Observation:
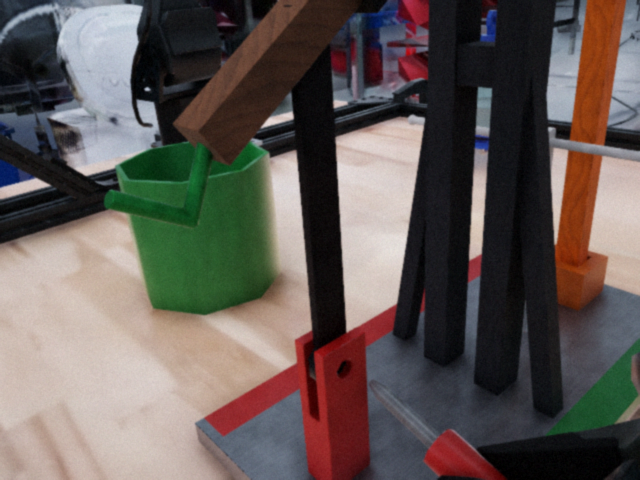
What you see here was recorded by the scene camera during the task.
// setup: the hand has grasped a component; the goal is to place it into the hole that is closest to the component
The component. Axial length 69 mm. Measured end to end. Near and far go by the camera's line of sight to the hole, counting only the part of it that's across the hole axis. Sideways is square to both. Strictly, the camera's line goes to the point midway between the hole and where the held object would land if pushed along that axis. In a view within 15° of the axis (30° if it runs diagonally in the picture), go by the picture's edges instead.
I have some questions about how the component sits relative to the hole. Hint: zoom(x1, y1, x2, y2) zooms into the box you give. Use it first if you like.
zoom(330, 310, 460, 440)
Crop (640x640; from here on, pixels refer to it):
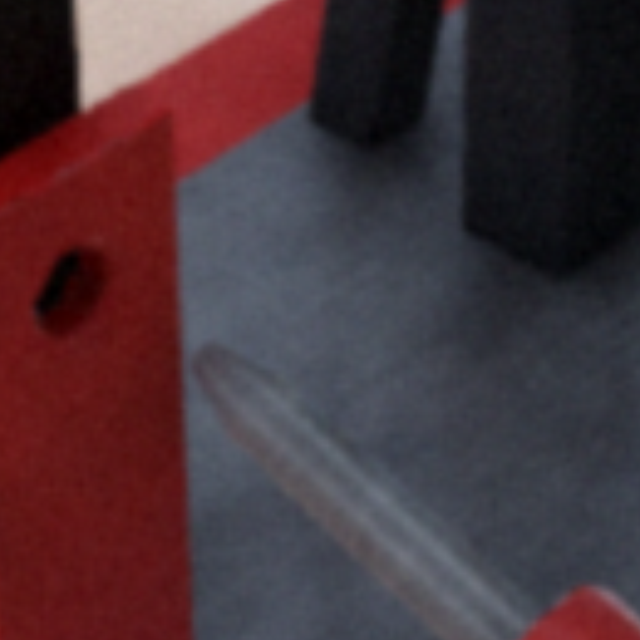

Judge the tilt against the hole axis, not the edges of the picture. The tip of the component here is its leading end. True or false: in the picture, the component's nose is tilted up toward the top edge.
True

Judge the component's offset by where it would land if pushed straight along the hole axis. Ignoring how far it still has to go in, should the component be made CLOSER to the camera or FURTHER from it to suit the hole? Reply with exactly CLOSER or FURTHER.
CLOSER

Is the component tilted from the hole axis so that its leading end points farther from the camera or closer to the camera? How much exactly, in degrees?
11.4° closer

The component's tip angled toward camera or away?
toward

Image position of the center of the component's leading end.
(199, 353)

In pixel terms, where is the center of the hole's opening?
(79, 296)

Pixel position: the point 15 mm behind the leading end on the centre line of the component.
(342, 487)

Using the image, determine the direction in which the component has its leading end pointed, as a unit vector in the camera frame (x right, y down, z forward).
[-0.65, -0.51, 0.57]

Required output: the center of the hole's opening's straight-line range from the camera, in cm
21.7 cm

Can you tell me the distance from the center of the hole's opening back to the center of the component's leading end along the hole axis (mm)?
8.2

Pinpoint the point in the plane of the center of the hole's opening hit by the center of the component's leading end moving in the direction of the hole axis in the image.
(123, 305)

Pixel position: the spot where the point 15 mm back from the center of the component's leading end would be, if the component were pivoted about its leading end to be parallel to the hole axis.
(349, 447)
